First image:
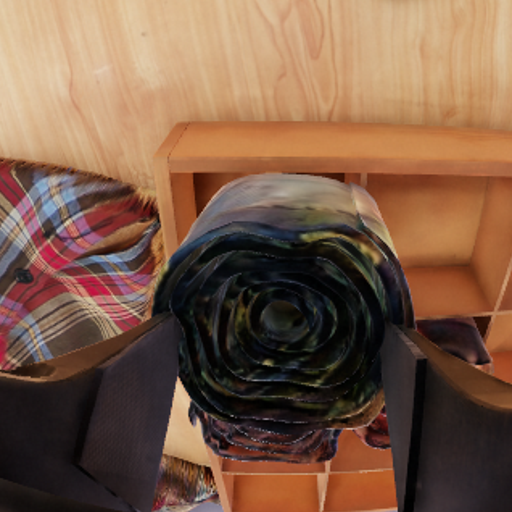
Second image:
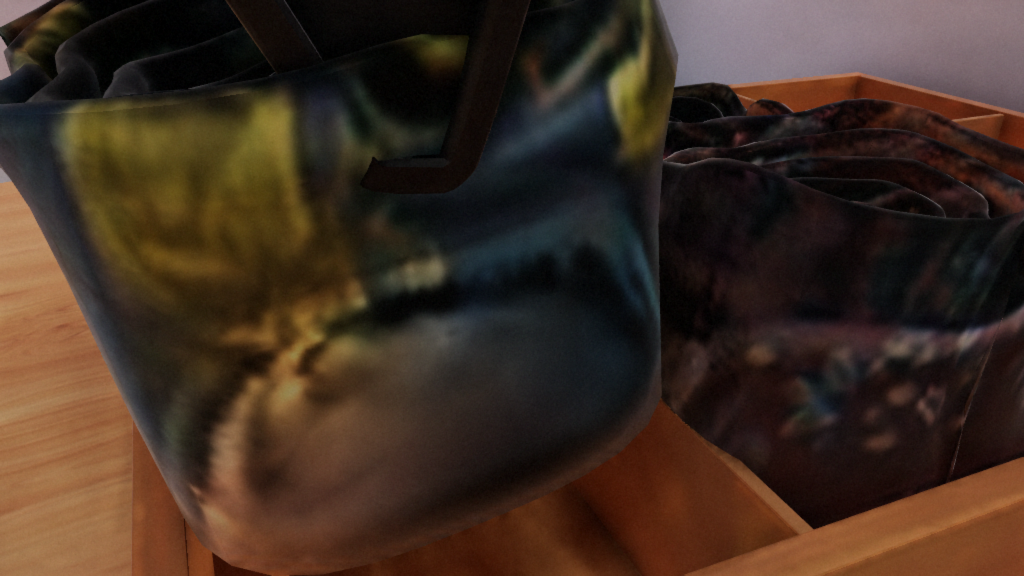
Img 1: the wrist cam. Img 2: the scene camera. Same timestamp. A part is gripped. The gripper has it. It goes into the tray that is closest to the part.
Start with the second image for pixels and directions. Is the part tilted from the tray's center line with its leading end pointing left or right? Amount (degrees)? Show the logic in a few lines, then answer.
Leading end at (403, 359)
50 mm back along its center line: (333, 78)
If it were straight, that would be at (384, 63)
The difference has a component of 49.8 px left
At about 7.18 px/mm, that's 49.8 / 7.18 = 6.9 mm
Its rear end leans asin(6.9 / 50) = 8° that way, so its leading end points right
So: 8° right

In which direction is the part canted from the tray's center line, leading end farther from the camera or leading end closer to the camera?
farther

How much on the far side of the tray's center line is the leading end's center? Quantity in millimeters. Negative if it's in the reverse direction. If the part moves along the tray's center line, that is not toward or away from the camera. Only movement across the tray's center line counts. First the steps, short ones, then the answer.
The second image: leading end at (403, 359), tray at (442, 443)
The first image: leading end at (292, 261), tray at (266, 253)
Let g be the gap along the axis, d the offset away from the second image's camera, and s the offset to the right in the second image
s ≈ -5.8 mm
In the second image it looks 14.6 mm out along the axis: 0.8 g + 0.6 d + 0.02 s = 14.6
In the first image it looks 11.8 mm across the axis (right is positive): 0.98 d - 0.2 s = 11.8
Solving: g = 10.3 mm, d = 10.9 mm
So: 10.9
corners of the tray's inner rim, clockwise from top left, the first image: (169, 171), (362, 172), (346, 319), (189, 318)
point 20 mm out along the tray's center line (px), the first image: (264, 280)
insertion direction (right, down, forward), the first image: [-0.03, -0.48, 0.88]
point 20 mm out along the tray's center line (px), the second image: (438, 339)
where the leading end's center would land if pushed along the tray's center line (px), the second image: (407, 409)
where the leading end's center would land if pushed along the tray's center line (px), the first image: (292, 248)
